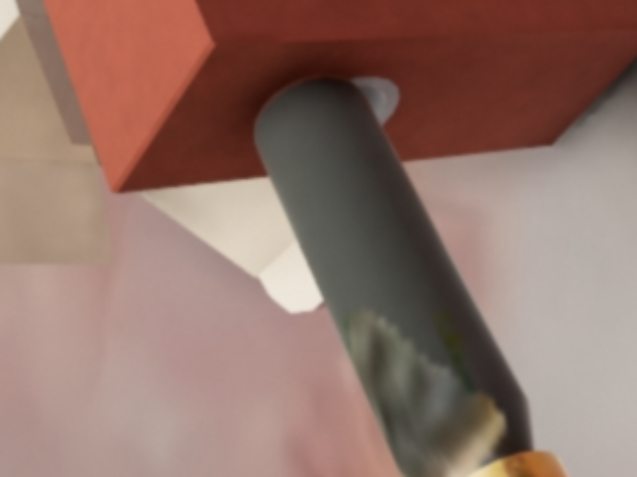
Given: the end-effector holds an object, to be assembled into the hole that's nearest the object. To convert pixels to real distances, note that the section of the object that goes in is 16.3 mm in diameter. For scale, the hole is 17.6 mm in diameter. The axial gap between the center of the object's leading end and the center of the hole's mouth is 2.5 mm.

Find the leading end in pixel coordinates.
(308, 115)

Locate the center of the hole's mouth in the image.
(329, 122)

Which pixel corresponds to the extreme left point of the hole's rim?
(273, 149)

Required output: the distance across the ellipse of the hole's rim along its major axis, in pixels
122 px

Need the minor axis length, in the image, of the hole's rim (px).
53 px

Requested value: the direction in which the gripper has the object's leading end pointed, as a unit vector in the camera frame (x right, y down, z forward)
[-0.40, -0.62, 0.67]

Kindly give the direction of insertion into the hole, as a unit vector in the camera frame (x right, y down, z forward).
[-0.41, -0.76, 0.50]

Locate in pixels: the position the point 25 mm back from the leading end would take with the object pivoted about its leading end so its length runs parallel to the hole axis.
(380, 275)

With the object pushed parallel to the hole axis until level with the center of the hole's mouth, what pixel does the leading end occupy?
(301, 100)

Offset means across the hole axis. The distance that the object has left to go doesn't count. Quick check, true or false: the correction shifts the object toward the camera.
False

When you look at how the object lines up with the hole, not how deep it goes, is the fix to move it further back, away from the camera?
Yes

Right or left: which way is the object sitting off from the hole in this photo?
left

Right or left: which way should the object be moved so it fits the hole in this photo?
right

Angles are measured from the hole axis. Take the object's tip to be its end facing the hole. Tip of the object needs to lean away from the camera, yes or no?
No

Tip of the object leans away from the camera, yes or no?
Yes
